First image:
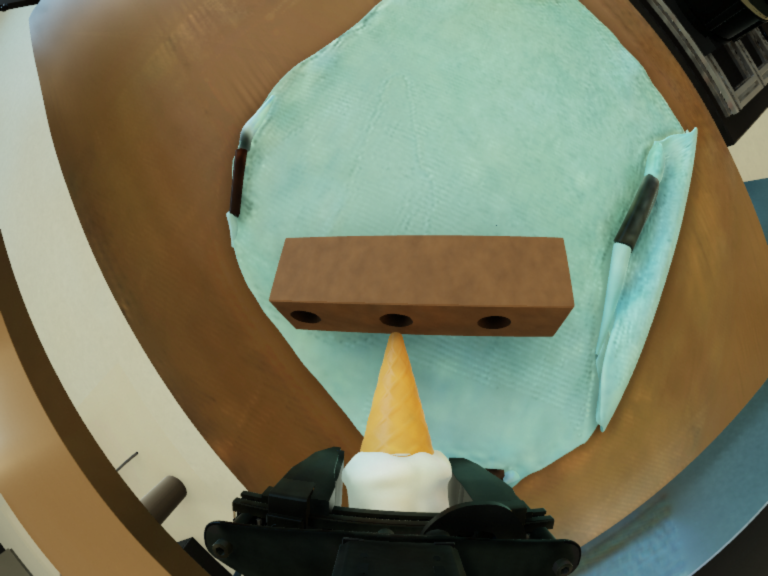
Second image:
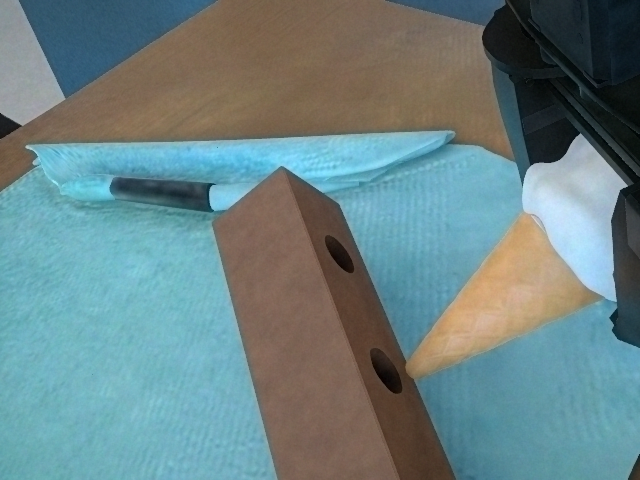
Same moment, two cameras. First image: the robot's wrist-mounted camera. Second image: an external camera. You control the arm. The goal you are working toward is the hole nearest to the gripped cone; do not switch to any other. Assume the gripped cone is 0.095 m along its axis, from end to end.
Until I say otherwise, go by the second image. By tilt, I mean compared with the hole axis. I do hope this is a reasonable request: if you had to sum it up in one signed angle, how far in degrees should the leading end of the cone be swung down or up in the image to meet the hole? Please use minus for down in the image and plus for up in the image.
+6°
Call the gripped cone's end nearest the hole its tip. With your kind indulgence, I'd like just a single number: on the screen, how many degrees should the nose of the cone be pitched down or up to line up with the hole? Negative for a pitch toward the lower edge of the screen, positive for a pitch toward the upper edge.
+6°
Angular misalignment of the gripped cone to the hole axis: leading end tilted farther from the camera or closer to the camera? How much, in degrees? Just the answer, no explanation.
closer, 1 deg
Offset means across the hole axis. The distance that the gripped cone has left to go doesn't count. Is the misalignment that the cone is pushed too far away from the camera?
Yes
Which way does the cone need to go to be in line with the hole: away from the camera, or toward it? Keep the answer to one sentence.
It needs to go toward the camera.
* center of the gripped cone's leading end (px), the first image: (395, 332)
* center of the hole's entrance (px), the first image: (396, 320)
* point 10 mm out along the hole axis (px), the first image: (394, 342)
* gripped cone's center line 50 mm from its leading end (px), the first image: (396, 447)
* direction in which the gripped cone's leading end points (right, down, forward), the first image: [0.00, -0.86, 0.51]
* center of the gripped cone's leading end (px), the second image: (408, 374)
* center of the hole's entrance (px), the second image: (386, 370)
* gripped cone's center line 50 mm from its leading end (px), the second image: (554, 260)
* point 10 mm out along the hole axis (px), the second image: (415, 352)
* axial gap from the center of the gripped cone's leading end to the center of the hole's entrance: 3 mm
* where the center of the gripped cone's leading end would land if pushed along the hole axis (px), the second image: (401, 378)
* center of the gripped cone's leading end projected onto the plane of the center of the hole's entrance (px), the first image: (396, 327)
